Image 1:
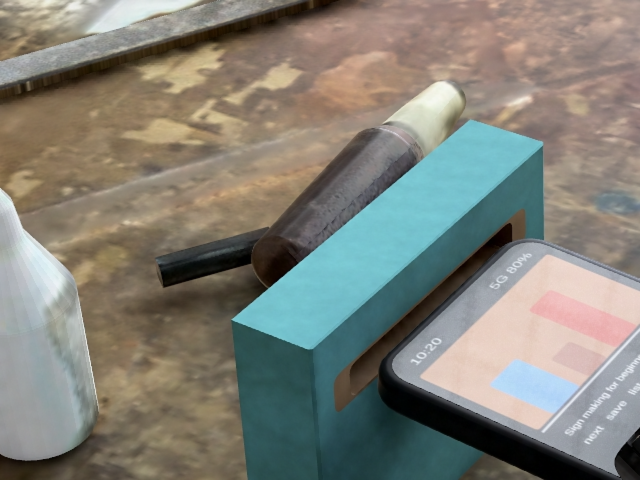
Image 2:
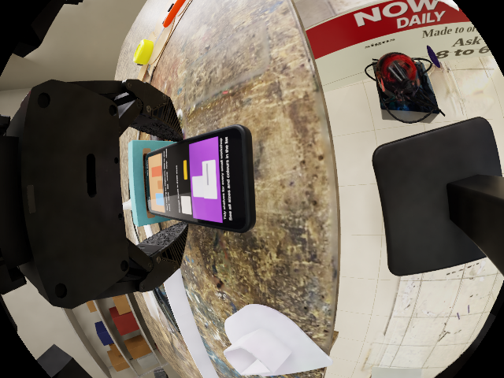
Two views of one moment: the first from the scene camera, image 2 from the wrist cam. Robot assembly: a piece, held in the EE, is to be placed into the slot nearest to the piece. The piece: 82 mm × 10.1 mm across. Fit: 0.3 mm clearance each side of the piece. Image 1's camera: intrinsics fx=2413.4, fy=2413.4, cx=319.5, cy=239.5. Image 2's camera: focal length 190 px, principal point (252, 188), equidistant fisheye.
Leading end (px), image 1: (443, 310)
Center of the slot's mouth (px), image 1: (434, 305)
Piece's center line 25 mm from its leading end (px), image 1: (519, 343)
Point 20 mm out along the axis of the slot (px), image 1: (494, 327)
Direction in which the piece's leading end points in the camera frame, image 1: [-0.82, -0.35, 0.45]
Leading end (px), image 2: (148, 183)
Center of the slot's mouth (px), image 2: (148, 183)
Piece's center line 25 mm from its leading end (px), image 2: (156, 183)
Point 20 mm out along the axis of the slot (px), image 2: (152, 183)
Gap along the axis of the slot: 3 mm
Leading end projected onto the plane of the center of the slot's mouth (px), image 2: (148, 183)
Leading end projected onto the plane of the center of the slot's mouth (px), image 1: (433, 306)
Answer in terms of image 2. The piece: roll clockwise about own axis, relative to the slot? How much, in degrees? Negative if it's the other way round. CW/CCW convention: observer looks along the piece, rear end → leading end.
1
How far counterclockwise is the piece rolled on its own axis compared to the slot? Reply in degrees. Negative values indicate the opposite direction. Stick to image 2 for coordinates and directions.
-1
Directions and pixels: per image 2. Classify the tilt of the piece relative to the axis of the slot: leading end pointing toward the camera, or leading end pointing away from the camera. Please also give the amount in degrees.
5 degrees toward
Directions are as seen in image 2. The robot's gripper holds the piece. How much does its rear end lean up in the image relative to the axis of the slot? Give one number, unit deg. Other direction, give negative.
1
